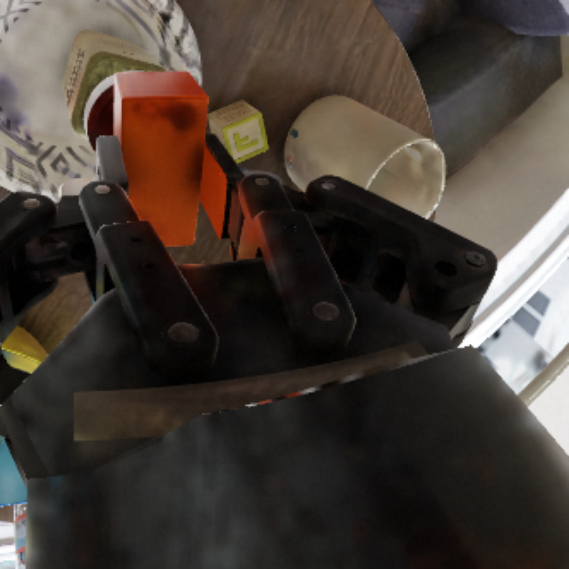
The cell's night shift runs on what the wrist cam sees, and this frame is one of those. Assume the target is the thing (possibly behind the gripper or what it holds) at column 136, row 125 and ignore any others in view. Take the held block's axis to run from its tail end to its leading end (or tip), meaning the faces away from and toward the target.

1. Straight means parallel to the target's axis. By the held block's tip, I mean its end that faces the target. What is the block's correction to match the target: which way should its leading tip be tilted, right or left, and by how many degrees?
Left, 5 degrees
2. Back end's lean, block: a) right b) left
b
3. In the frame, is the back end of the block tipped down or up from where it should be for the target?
down
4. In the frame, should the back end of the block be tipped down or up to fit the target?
up
